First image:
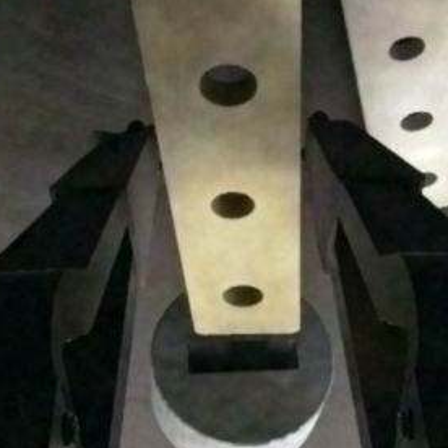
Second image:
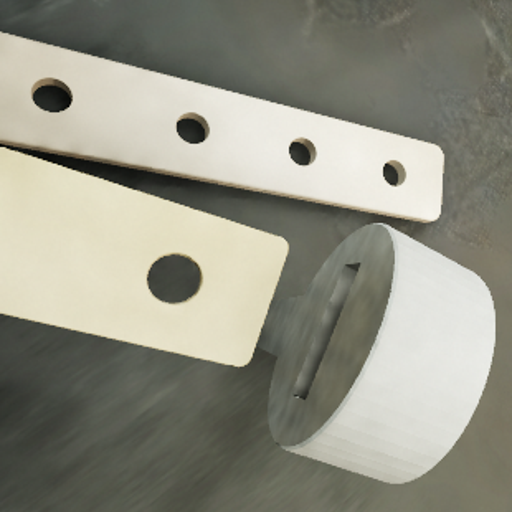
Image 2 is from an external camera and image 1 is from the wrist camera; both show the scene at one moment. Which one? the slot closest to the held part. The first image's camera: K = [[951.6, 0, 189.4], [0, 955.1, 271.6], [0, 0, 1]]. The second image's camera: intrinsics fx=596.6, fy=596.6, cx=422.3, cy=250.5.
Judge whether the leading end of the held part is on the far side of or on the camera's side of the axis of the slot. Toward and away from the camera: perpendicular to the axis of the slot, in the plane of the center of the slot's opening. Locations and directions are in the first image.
far side

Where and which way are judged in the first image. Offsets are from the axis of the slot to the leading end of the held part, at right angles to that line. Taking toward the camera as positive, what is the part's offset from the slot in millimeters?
-3.9 mm

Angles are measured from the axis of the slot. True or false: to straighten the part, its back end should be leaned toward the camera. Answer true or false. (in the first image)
true

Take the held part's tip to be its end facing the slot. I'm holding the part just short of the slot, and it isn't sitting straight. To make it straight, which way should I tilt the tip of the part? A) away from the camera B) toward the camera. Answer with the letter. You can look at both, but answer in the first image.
A

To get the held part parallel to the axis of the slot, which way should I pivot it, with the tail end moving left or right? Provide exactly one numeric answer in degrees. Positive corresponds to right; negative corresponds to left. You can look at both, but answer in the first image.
8

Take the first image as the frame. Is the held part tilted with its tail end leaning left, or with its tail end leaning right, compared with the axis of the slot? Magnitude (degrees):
left, 8°

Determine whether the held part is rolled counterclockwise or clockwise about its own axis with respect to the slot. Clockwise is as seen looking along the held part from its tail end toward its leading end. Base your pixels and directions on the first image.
clockwise

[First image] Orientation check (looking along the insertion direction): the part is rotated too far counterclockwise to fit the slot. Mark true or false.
False
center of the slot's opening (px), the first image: (242, 356)
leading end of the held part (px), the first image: (247, 324)
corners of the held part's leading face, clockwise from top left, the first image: (197, 315), (297, 312), (299, 333), (197, 336)
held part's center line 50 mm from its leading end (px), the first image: (238, 210)
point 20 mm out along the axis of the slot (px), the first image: (249, 325)
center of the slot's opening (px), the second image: (326, 328)
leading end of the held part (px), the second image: (269, 302)
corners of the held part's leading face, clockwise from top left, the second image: (285, 243), (291, 241), (251, 367), (247, 363)
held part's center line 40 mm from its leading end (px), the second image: (57, 242)
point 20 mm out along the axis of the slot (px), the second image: (238, 290)
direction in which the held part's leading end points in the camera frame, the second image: [0.88, 0.31, 0.37]
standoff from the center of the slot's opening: 12.3 mm
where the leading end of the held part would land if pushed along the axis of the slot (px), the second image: (320, 325)
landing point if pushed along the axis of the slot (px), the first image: (243, 342)
